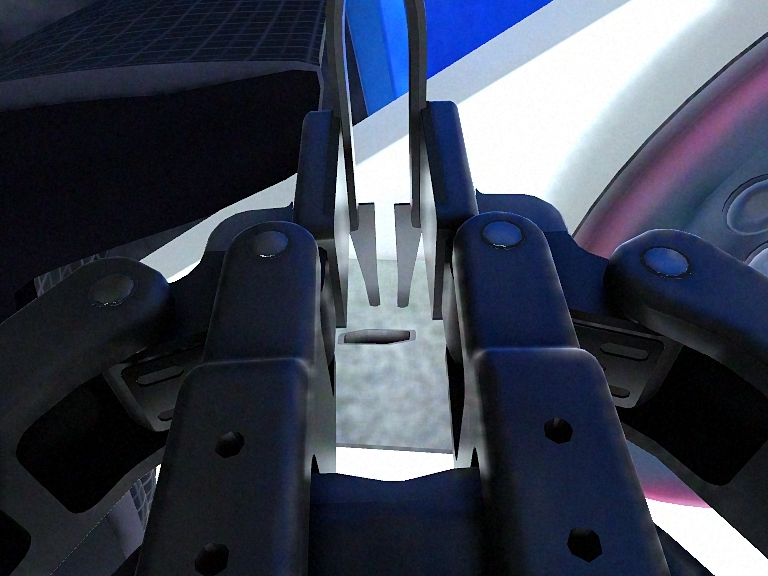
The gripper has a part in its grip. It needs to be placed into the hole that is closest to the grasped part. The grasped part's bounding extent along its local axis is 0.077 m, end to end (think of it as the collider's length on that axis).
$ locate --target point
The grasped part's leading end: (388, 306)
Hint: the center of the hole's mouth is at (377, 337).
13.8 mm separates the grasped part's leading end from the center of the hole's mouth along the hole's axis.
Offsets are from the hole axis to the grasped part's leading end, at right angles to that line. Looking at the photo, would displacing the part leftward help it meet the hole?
Yes
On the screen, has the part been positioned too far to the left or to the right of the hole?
It has been positioned too far to the right.
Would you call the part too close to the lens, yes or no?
Yes
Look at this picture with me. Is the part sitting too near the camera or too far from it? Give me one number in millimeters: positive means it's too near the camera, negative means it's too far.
+4 mm
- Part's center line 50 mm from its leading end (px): (379, 97)
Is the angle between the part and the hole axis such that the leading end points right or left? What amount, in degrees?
0°
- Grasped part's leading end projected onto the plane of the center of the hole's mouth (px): (390, 347)
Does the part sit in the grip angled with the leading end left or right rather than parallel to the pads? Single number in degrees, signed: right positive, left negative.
0
